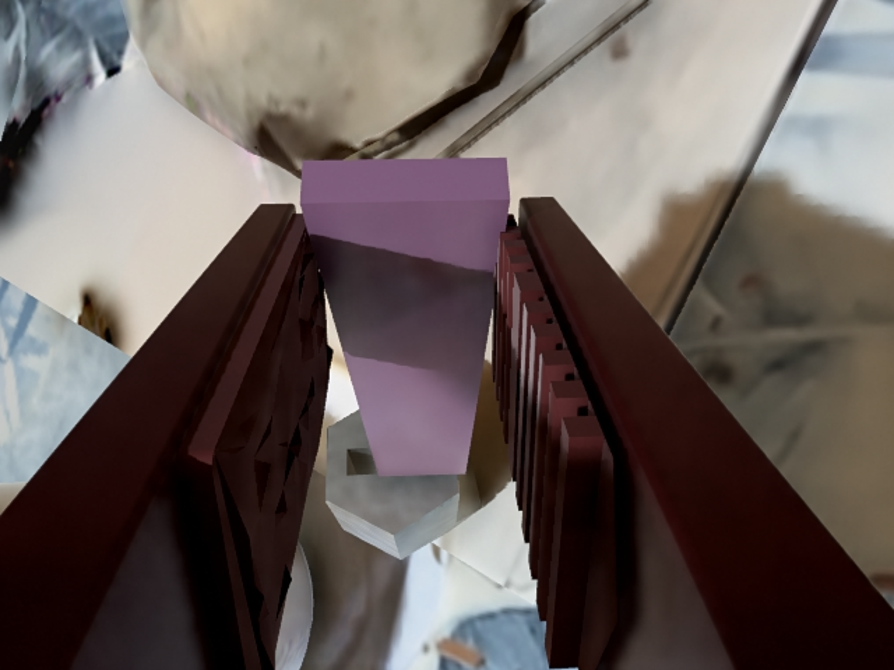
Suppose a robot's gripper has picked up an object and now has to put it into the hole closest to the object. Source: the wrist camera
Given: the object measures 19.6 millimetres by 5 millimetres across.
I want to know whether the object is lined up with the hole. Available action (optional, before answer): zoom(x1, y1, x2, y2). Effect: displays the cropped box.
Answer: zoom(290, 280, 550, 540)
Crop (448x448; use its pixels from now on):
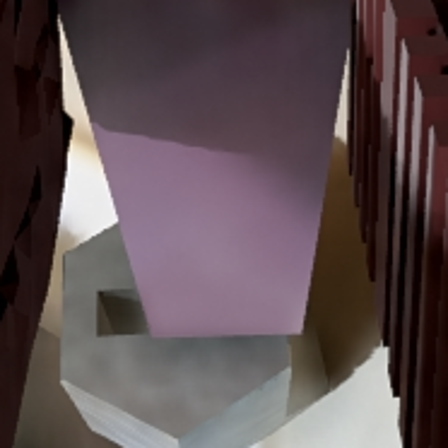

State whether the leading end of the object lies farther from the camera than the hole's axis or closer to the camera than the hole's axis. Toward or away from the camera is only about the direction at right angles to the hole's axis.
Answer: closer

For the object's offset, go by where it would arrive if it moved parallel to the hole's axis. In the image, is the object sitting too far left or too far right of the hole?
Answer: Right

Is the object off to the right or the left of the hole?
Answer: It's off to the right.

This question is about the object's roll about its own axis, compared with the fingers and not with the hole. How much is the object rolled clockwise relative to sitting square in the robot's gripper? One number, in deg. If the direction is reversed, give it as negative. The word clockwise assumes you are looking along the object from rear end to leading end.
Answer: 1
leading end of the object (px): (226,317)
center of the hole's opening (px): (174,309)
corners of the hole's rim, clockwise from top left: (96,290), (251,282), (253,327), (96,336)
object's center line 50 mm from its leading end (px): (218,176)
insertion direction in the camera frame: [-0.01, 0.44, 0.90]
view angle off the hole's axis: 16 degrees
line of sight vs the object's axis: 15 degrees
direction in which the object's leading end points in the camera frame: [-0.02, 0.43, 0.90]
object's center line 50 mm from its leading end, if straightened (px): (217,173)
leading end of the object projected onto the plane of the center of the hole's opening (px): (226,323)
